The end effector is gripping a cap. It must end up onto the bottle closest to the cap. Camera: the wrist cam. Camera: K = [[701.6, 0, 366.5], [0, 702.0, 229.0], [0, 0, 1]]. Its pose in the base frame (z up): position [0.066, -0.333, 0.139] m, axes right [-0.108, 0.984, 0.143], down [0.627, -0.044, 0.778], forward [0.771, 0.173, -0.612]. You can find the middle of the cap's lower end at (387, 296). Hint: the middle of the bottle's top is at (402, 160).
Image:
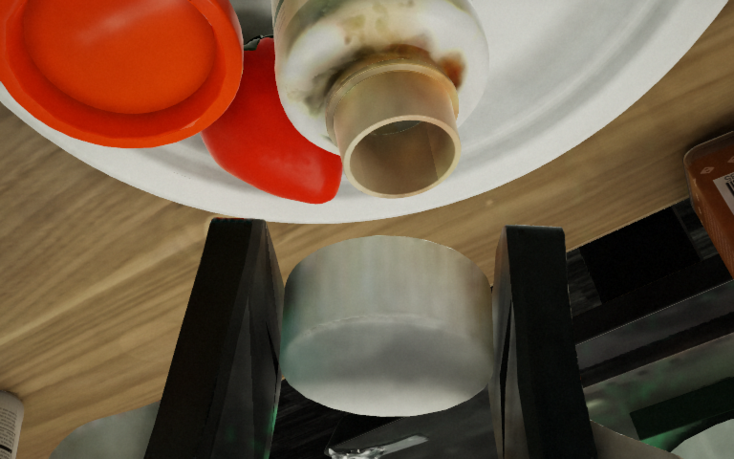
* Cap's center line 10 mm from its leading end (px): (386, 364)
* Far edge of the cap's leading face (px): (400, 346)
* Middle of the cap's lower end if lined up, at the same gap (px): (444, 333)
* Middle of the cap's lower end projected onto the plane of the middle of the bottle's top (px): (352, 114)
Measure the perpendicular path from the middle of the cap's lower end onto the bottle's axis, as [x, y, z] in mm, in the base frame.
[11.2, 10.1, 0.0]
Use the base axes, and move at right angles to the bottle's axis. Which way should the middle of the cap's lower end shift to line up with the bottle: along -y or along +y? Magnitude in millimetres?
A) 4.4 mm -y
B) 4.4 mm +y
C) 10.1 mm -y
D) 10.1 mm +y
D
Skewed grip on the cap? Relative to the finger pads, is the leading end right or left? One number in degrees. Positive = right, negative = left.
-1
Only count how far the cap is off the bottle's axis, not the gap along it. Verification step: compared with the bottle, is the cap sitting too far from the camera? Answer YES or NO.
NO
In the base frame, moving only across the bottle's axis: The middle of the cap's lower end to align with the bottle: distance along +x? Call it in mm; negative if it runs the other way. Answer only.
+11.2
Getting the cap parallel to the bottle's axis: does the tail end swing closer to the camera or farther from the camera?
Farther
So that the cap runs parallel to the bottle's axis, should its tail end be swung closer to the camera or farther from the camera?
Farther
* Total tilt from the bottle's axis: 10°
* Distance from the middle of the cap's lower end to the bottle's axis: 15.1 mm
